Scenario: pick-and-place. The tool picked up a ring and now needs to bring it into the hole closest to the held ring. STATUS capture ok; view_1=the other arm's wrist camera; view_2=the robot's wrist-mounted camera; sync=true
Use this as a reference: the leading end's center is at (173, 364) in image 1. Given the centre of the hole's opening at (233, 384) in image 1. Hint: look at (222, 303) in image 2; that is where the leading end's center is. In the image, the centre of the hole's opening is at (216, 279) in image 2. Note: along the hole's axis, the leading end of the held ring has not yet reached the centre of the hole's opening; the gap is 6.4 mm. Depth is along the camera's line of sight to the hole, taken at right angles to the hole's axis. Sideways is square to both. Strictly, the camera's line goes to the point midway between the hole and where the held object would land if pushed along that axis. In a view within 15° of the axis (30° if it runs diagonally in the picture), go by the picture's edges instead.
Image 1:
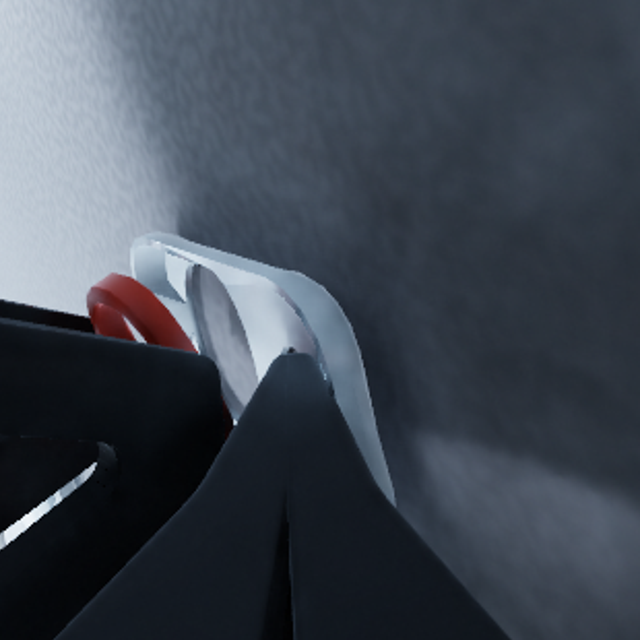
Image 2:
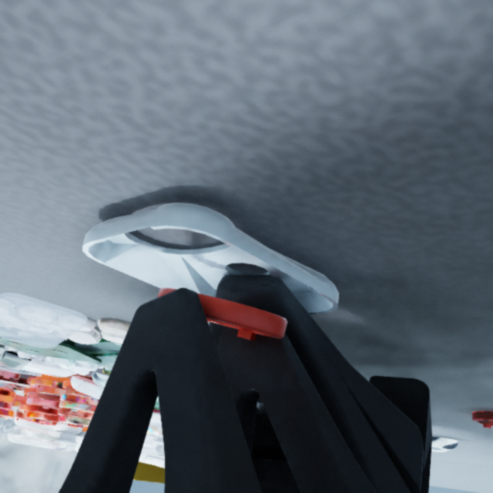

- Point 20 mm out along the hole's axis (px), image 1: (90, 456)
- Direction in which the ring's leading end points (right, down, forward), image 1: [0.72, -0.46, 0.52]
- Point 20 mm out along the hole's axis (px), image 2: (200, 372)
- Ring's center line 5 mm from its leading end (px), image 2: (216, 327)
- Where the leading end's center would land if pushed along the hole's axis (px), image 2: (227, 273)
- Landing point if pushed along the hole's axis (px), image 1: (216, 344)
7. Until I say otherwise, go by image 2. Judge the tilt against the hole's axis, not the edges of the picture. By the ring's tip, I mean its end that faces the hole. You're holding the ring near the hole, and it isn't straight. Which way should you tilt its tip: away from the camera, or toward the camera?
away
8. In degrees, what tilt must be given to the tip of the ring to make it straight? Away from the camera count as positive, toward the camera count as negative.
+12°
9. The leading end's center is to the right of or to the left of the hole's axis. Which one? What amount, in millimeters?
2 mm right
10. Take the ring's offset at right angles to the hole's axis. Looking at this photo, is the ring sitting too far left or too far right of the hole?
It's sitting too far right.
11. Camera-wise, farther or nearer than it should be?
Nearer
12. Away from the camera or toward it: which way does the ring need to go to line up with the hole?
away
